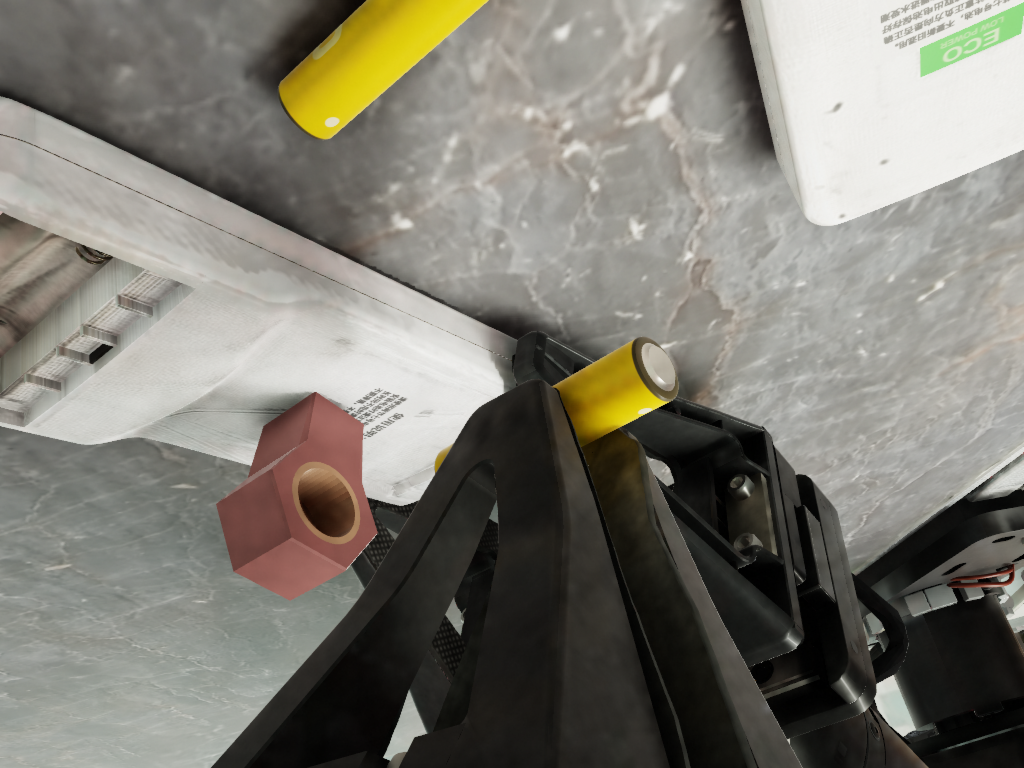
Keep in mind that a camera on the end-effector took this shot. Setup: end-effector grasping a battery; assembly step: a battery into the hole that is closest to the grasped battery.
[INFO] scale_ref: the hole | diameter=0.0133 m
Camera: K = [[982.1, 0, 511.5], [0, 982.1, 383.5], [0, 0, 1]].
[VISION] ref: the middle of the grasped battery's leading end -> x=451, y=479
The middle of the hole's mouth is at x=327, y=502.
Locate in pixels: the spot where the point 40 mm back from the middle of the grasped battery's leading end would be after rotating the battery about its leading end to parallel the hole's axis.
x=652, y=366
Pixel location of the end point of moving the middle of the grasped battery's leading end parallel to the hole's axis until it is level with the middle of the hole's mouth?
x=346, y=538
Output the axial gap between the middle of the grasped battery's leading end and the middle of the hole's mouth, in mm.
25.4 mm
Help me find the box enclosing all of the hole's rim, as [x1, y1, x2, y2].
[298, 468, 354, 537]
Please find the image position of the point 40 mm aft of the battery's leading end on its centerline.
x=642, y=375
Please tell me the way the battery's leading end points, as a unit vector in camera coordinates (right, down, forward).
[-0.71, 0.42, 0.56]
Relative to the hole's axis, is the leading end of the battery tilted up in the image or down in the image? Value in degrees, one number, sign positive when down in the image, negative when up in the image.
0
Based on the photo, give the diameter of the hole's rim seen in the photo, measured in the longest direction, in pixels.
75 px
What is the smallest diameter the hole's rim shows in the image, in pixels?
49 px
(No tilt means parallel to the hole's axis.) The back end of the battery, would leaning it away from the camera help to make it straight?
Yes
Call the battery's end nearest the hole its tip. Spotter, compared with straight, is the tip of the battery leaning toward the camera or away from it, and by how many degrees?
Away from the camera, 7°
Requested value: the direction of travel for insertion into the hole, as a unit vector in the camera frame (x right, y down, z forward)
[-0.76, 0.46, 0.46]
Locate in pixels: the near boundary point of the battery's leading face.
x=434, y=489
